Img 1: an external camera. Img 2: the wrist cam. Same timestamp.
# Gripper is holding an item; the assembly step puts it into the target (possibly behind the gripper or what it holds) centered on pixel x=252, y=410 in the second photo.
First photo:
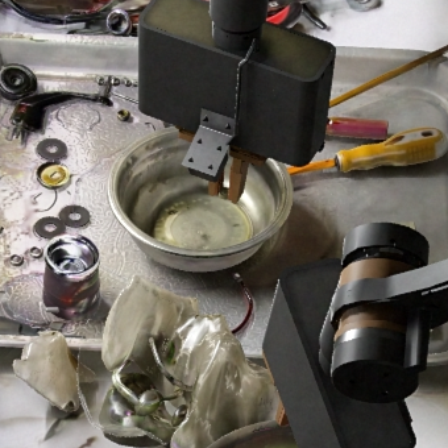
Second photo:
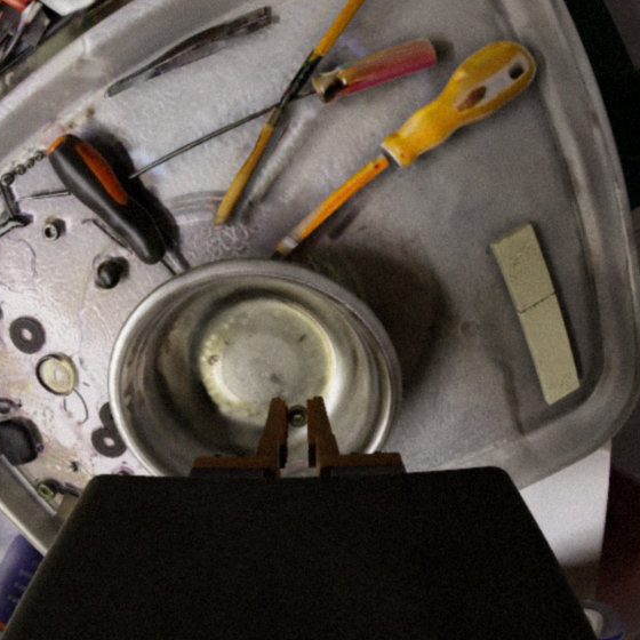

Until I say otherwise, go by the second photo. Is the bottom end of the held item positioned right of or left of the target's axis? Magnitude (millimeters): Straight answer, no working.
21.1 mm right
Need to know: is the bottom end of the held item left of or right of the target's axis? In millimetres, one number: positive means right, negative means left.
21.1
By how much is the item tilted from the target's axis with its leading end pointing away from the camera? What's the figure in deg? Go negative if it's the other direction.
1
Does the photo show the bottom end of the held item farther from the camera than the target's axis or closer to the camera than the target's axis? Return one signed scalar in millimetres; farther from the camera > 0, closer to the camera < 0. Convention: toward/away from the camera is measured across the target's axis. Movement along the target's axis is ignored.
-0.8
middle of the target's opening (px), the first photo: (200, 188)
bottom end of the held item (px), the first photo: (225, 195)
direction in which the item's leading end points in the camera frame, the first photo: [-0.04, 0.71, 0.70]
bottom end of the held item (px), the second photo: (297, 414)
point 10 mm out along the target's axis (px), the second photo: (250, 422)
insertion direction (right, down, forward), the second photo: [0.04, -0.44, 0.90]
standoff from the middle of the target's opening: 3.0 mm
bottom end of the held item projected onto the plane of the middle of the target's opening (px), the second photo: (297, 410)
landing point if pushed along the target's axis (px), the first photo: (224, 198)
